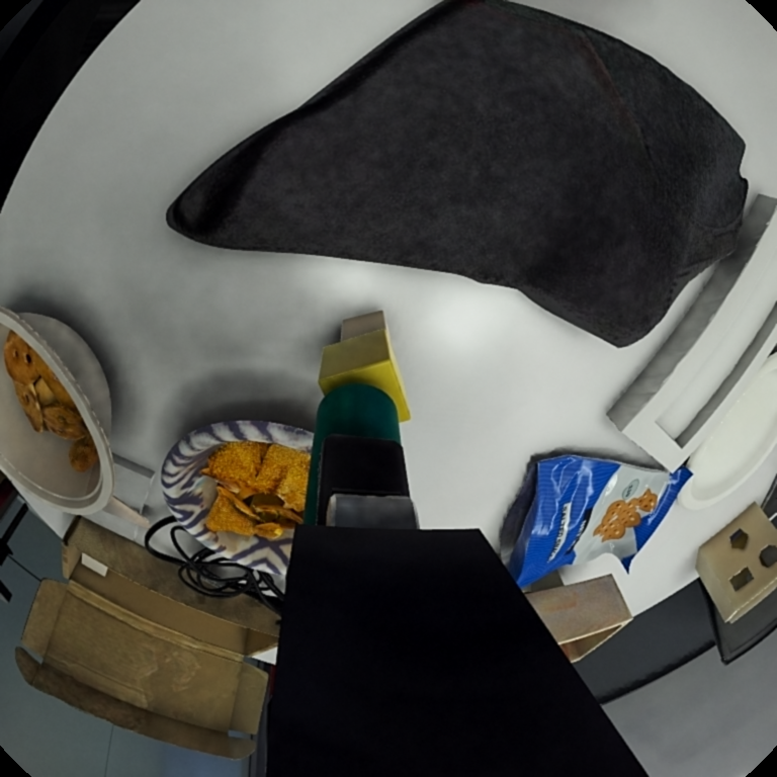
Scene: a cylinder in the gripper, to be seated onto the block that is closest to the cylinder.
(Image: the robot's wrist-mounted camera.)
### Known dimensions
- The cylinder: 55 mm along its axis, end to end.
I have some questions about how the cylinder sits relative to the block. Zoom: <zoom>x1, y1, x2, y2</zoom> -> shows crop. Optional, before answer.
<zoom>270, 310, 450, 490</zoom>
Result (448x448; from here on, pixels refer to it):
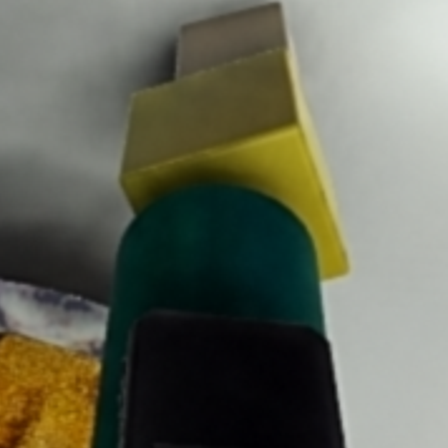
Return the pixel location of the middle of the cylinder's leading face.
(217,264)
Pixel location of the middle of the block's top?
(238,230)
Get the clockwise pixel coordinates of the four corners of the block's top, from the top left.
(115,178), (303,124), (351,277), (181,321)
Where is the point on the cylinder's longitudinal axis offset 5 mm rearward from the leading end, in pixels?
(217,286)
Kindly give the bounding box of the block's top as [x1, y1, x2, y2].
[115, 124, 351, 321]
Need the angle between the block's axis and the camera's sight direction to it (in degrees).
34°
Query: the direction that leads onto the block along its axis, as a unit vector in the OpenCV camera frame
[-0.07, -0.53, 0.84]
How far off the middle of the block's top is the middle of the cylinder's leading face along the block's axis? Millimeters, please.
7.0 mm
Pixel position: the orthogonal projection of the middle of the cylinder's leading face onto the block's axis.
(238,256)
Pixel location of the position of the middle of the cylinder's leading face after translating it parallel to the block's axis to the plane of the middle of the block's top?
(217,237)
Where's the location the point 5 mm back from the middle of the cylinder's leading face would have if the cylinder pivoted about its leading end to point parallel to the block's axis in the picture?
(217,284)
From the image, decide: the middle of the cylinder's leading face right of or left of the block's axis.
Left
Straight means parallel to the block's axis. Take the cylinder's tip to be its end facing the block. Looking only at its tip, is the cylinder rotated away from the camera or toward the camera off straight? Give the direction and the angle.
Toward the camera, 4°
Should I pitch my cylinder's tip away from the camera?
Yes.
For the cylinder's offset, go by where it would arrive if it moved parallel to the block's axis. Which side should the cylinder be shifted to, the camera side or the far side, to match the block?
The camera side, 1.5 mm.
